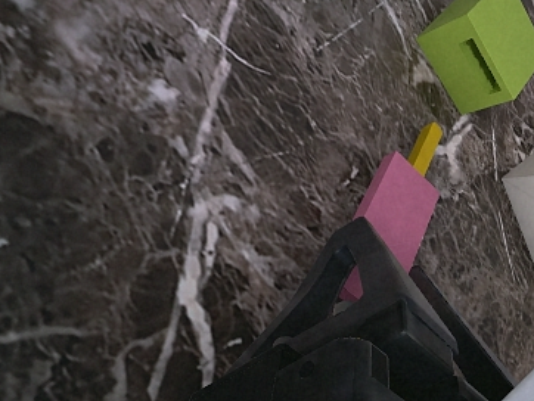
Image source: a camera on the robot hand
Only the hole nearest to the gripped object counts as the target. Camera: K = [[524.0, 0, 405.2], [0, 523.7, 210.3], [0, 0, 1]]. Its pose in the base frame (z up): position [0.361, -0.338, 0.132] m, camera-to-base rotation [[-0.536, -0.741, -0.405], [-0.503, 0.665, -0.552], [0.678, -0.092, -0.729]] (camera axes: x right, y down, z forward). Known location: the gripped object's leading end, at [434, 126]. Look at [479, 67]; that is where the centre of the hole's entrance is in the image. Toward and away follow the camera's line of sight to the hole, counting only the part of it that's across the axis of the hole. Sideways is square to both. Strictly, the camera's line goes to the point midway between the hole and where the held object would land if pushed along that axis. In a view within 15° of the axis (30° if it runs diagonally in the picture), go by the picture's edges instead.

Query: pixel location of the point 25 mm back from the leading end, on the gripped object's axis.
[417, 164]

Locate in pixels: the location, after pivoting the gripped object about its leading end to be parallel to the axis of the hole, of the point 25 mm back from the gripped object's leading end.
[406, 159]

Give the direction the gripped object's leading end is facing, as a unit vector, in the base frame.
[0.15, -0.98, -0.13]

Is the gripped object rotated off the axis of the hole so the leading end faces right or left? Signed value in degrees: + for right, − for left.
-11

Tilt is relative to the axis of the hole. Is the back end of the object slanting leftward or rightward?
It slants rightward.

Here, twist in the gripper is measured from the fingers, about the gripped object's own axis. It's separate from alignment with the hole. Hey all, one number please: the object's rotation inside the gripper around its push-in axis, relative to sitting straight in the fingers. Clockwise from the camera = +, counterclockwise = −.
-6°

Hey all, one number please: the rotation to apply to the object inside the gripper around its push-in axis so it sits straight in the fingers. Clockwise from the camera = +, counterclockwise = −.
6°

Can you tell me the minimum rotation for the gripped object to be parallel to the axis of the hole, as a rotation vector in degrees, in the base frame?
[-8, 0, -9]

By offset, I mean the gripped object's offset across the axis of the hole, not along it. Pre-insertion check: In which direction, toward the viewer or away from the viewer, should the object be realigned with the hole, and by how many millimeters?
Toward the viewer, 13.5 mm

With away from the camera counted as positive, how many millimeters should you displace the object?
-13.5 mm

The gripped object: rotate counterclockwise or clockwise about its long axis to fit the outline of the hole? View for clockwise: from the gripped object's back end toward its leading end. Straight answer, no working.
clockwise

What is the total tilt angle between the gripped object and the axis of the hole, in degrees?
12

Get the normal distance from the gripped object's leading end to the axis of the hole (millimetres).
13.5
